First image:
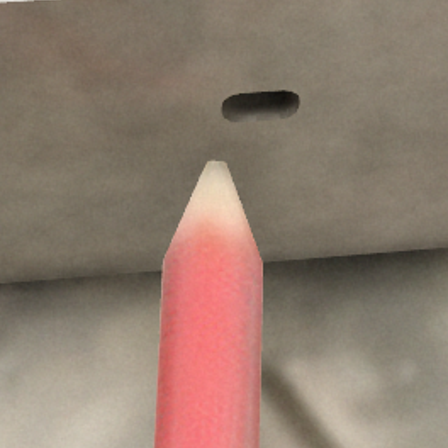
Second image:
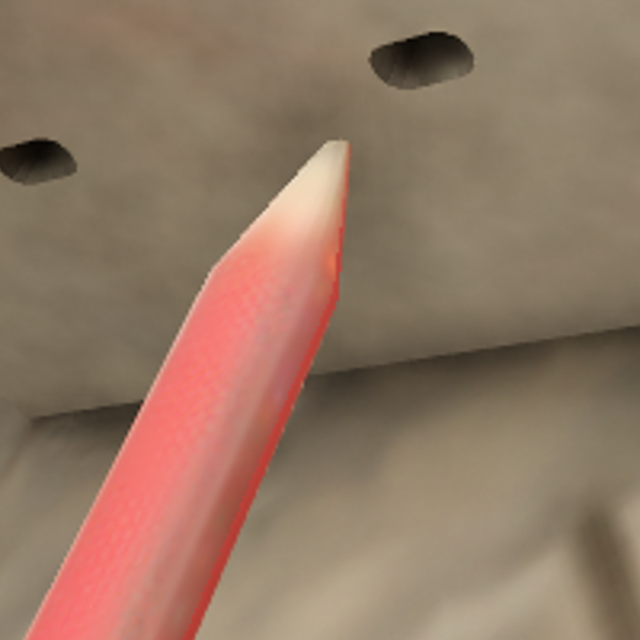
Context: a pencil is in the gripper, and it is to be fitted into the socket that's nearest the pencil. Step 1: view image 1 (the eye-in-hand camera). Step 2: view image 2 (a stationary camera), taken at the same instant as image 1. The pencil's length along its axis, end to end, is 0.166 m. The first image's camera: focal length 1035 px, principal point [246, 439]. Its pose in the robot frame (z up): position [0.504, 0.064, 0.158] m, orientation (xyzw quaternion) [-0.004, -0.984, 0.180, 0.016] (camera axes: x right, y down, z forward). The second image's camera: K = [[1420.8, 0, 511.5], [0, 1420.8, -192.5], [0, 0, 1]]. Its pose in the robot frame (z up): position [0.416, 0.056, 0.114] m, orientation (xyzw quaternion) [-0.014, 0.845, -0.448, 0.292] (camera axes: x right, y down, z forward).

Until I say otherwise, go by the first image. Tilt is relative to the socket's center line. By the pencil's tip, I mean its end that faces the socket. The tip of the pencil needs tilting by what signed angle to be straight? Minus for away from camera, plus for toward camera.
-2°
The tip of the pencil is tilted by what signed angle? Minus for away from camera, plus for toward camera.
+2°
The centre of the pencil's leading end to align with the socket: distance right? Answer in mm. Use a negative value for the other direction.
+6.9
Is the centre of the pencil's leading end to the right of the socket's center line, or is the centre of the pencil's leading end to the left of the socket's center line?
Left
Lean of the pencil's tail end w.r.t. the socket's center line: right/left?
Left
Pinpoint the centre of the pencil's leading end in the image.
[216, 163]
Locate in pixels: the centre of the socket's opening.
[260, 106]
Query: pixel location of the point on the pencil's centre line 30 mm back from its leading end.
[209, 373]
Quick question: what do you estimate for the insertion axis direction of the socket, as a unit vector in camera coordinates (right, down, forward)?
[-0.11, -0.93, 0.35]
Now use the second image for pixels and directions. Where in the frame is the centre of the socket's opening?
[421, 61]
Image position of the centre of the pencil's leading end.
[338, 145]
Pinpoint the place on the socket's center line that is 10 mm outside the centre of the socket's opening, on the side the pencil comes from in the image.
[393, 141]
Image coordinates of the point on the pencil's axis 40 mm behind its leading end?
[129, 594]
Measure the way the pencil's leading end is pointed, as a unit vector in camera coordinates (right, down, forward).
[0.29, -0.64, 0.71]
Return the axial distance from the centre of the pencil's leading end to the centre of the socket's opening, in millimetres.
8.4 mm
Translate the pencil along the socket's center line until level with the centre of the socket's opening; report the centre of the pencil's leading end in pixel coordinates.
[364, 79]
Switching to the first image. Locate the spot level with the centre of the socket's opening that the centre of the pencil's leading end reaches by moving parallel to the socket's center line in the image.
[210, 111]
